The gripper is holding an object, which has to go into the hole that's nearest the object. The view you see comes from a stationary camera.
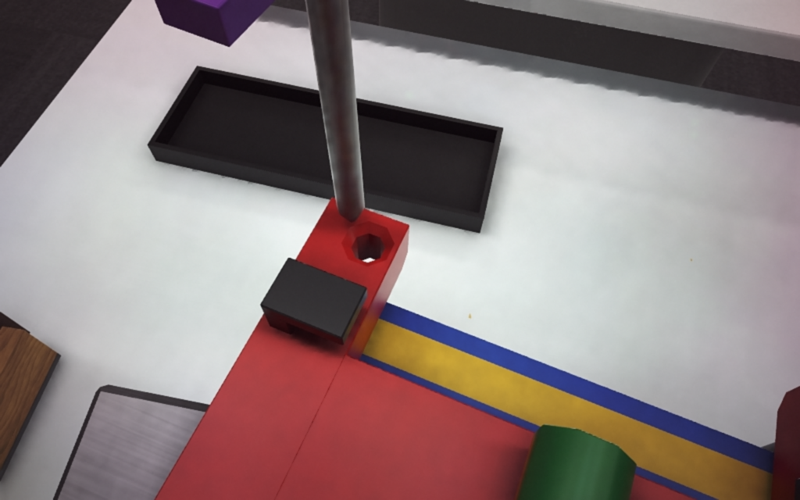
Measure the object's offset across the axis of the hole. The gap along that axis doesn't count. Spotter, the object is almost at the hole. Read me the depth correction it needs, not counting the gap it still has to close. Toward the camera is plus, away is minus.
+6.2 mm
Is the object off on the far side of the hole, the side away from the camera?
Yes
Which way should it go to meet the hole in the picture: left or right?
Right
